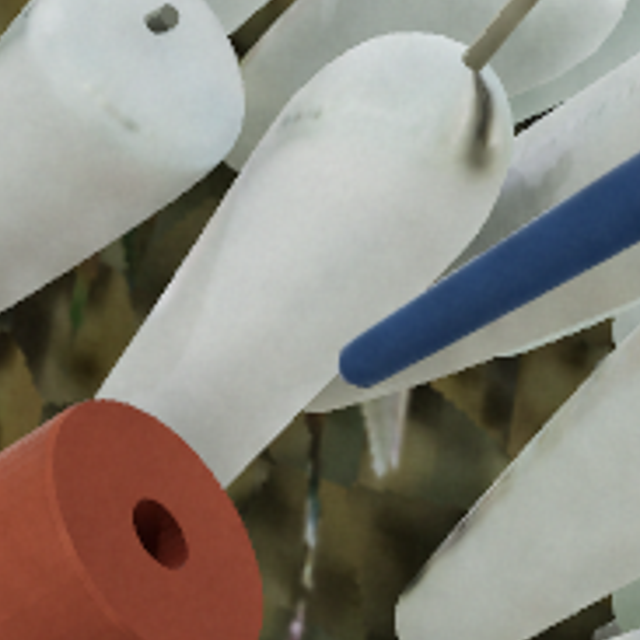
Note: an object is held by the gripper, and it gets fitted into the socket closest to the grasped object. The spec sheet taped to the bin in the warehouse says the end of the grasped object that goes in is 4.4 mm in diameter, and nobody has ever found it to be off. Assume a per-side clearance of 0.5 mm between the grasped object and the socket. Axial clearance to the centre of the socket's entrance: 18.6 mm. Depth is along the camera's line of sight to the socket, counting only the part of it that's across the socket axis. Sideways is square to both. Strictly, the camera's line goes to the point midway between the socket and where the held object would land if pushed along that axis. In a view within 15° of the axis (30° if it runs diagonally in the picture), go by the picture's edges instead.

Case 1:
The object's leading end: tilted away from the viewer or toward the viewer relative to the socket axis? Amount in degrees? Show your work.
If it were straight, the object would be seen about 61° from end-on
It's seen about 56° from end-on
Its back end leans 61 - 56 = 5° toward the viewer, so its leading end points away from the viewer
=> 5° away

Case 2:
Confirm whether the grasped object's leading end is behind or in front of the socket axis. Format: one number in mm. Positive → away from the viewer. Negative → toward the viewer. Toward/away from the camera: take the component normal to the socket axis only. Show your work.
Leading end at (343, 374), socket at (160, 533)
Gap along the axis ≈ 18.6 mm
Pushed straight in, it lands at (138, 503)
Its miss has a component of 2.1 px toward the viewer
Scale that way ≈ 7.81 px/mm
Offset = 2.1 / 7.81 = 0.3 mm
=> -0.3
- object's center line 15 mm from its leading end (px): (512, 271)
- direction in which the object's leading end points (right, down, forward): [-0.70, 0.38, 0.61]
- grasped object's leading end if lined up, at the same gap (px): (365, 405)
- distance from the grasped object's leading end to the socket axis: 2.5 mm
